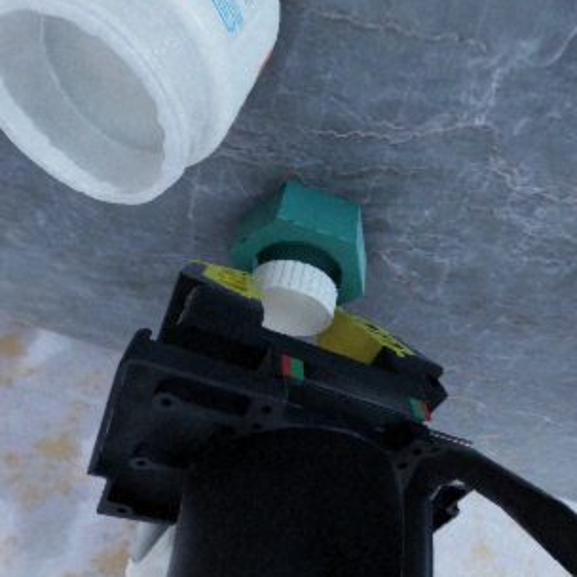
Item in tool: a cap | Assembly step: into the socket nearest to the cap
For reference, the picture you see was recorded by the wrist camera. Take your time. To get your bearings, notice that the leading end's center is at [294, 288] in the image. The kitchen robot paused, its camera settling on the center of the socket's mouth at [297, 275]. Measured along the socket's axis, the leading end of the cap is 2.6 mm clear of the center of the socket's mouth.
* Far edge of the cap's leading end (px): [289, 310]
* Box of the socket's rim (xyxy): [252, 240, 342, 303]
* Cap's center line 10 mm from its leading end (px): [289, 305]
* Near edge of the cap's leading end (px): [299, 261]
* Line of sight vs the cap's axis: 55°
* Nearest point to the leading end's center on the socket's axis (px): [296, 279]
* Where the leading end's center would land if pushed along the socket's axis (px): [294, 284]
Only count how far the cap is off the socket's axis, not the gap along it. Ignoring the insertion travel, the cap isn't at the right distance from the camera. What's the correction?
Bring it closer to the camera.
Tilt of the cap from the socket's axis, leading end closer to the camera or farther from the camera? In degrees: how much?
Closer, 5°
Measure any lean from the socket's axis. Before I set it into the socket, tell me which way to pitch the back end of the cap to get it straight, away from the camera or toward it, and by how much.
Toward the camera by 5°
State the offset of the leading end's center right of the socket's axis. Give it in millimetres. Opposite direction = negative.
-0.2
